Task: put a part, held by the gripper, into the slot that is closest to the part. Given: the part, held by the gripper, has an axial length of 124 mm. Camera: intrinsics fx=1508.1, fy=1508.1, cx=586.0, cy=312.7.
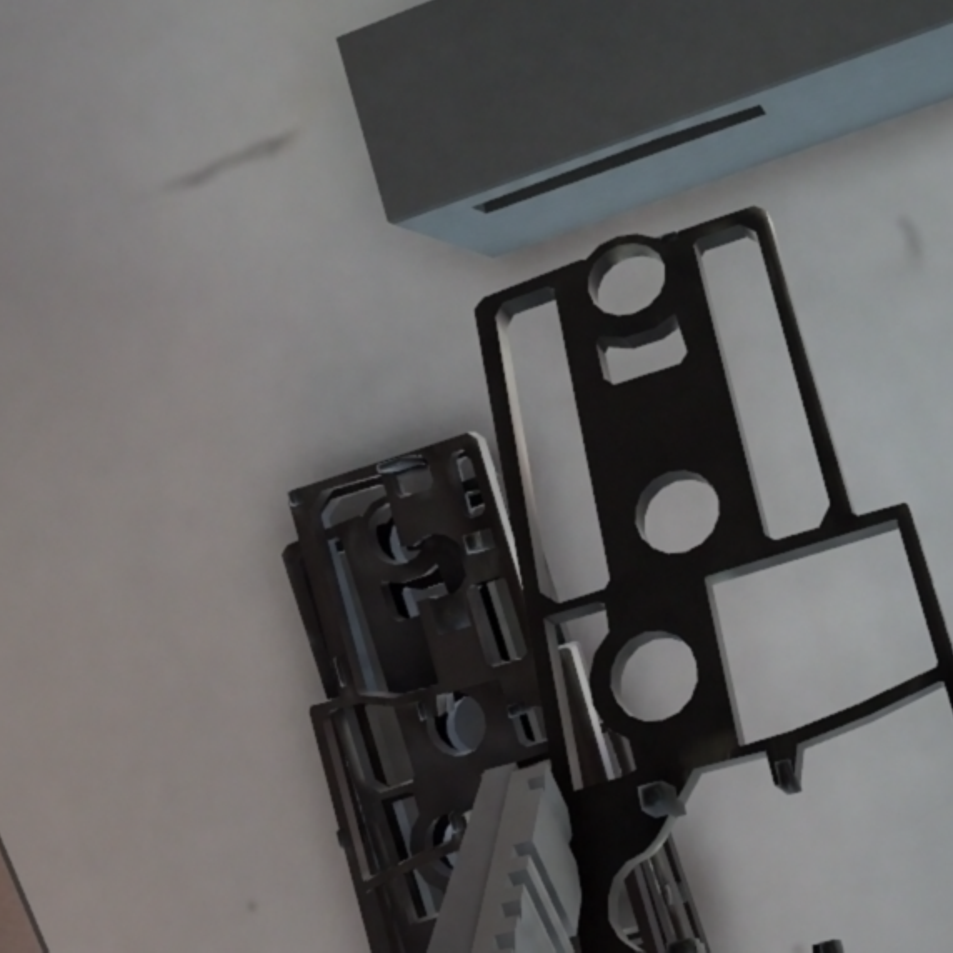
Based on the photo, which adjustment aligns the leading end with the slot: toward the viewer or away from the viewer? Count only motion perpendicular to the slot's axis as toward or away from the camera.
away
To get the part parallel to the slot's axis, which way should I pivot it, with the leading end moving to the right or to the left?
left
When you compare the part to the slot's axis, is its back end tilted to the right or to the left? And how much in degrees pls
left, 3°
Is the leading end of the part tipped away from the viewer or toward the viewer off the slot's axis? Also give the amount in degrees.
away, 22°
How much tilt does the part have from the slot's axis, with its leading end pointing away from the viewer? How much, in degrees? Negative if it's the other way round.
22
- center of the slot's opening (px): (616, 160)
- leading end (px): (615, 245)
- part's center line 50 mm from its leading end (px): (700, 626)
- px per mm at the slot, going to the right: 7.3
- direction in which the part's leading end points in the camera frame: [-0.18, -0.85, 0.49]
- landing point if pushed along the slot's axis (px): (582, 137)
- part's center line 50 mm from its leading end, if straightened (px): (734, 636)
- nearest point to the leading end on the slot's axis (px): (647, 259)
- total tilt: 22°
